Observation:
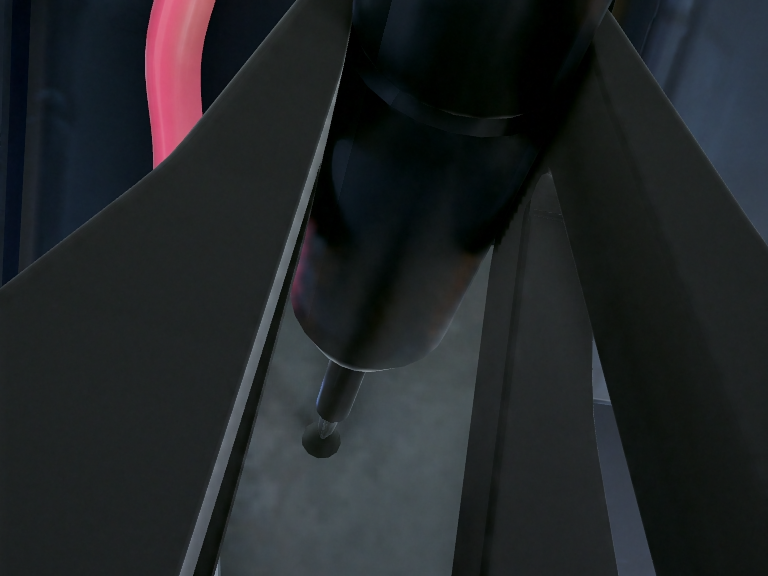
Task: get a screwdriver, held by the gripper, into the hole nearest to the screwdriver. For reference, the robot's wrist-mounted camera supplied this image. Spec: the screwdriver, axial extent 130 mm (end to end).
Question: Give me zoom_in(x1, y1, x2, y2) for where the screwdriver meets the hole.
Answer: zoom_in(270, 340, 400, 470)
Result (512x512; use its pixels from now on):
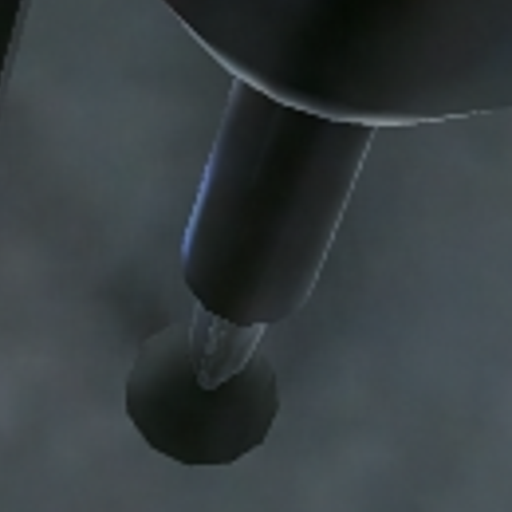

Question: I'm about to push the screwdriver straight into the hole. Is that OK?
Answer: Yes. It's lined up and straight, so push it straight in.
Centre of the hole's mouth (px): [201, 392]
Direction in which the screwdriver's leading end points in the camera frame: [-0.21, 0.56, 0.80]
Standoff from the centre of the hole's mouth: 1.1 mm
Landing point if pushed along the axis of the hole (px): [203, 391]
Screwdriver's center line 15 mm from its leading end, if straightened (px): [276, 205]
